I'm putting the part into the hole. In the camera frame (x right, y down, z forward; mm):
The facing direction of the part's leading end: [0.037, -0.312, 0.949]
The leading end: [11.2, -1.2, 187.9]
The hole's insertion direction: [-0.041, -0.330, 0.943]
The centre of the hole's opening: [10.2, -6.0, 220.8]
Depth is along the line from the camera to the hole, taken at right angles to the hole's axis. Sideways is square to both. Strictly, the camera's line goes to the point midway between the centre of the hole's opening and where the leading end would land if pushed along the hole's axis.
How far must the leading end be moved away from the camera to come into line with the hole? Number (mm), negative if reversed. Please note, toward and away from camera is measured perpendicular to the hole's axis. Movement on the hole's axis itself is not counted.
6.1
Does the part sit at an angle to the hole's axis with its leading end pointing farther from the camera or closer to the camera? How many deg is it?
Farther, 2°
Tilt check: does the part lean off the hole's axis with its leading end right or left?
Right
